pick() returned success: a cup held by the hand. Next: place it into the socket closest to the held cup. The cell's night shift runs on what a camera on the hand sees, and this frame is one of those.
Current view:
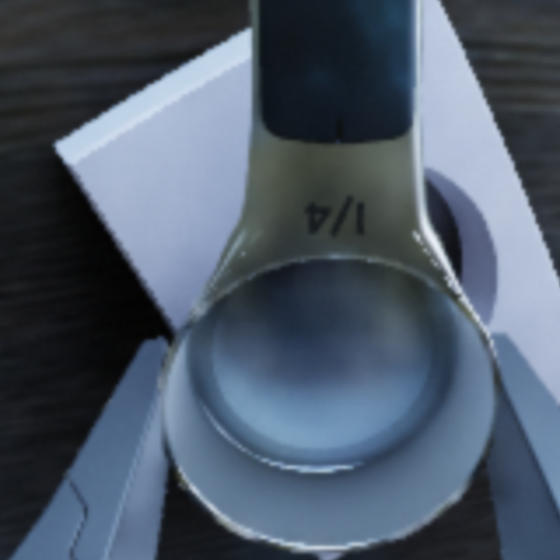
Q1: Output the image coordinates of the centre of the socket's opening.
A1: (382, 294)

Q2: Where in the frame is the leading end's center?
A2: (322, 352)

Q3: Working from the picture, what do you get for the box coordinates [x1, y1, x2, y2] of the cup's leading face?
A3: [184, 220, 457, 468]

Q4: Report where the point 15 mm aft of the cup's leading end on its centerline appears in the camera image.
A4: (327, 388)

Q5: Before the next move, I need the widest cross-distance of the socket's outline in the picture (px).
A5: 266

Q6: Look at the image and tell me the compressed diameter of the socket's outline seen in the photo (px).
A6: 235

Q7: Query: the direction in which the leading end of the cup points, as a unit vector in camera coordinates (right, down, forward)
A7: [0.04, -0.45, 0.89]

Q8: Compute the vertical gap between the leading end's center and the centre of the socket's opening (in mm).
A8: 13.9

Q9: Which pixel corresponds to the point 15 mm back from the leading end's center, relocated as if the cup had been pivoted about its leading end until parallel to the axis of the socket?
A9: (350, 378)

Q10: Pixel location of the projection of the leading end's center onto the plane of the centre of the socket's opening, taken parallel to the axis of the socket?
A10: (300, 331)

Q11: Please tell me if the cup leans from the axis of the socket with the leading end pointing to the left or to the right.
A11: Right

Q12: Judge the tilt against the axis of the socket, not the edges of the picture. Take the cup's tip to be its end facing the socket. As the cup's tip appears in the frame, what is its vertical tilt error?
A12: Tip tilted up

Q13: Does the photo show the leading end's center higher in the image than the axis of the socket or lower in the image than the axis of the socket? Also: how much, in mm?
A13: 7.0 mm lower
